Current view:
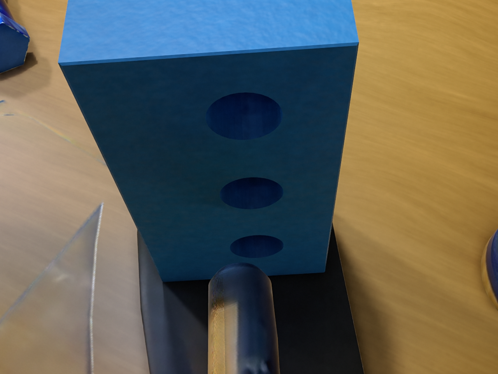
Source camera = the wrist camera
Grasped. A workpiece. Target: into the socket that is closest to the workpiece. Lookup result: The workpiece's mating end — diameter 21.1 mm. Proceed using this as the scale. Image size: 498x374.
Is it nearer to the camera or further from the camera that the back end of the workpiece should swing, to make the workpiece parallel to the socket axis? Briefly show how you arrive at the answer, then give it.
If it were straight, the workpiece would be seen about 68° from end-on
It's seen about 52° from end-on
Its back end leans 68 - 52 = 16° nearer to the camera, so its leading end points further from the camera
So: Further

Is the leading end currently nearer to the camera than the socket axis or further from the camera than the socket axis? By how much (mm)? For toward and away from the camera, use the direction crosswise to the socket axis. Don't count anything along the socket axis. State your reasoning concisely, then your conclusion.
Leading end at (239, 277), socket at (251, 193)
Gap along the axis ≈ 30.0 mm
Pushed straight in, it lands at (236, 198)
Its miss has a component of 4.3 px further from the camera
Scale that way ≈ 1.4 px/mm
Offset = 4.3 / 1.4 = 3.1 mm
So: 3.1 mm further
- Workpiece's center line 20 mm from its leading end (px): (241, 329)
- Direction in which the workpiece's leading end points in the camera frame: [-0.04, -0.69, 0.73]
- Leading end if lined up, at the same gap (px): (255, 272)
